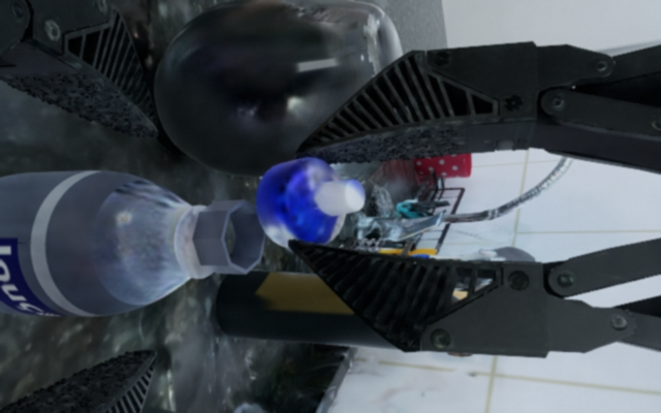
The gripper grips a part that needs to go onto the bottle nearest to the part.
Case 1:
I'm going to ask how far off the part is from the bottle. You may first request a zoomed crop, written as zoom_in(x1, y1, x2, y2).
zoom_in(120, 100, 400, 380)
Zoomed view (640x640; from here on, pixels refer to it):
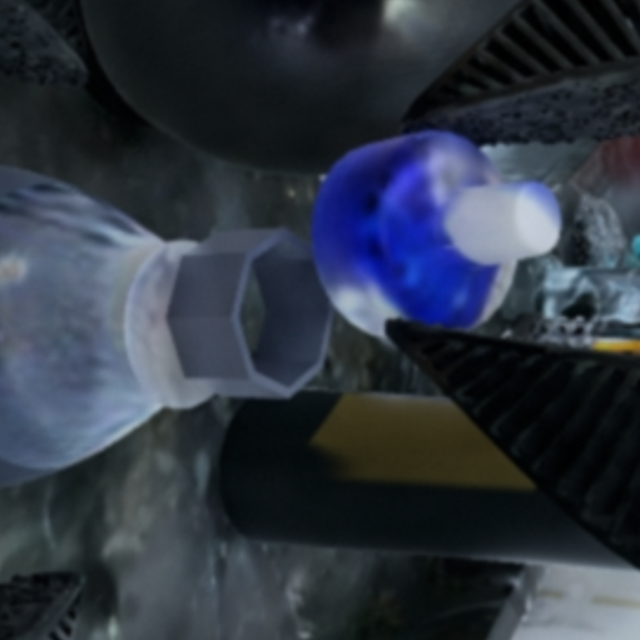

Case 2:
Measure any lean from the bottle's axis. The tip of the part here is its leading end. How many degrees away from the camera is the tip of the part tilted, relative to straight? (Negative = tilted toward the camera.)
15°

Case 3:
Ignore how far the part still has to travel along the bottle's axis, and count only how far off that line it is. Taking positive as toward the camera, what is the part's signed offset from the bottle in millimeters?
-14.8 mm

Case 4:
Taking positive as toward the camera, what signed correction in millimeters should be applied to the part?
+14.8 mm
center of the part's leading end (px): (384, 240)
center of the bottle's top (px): (286, 313)
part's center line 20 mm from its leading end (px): (480, 226)
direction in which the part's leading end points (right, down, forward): [-0.74, 0.10, 0.66]
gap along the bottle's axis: 8.0 mm
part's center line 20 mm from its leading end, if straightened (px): (501, 235)
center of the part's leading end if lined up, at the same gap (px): (332, 312)
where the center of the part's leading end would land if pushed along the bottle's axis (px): (341, 242)
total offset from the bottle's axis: 18.1 mm
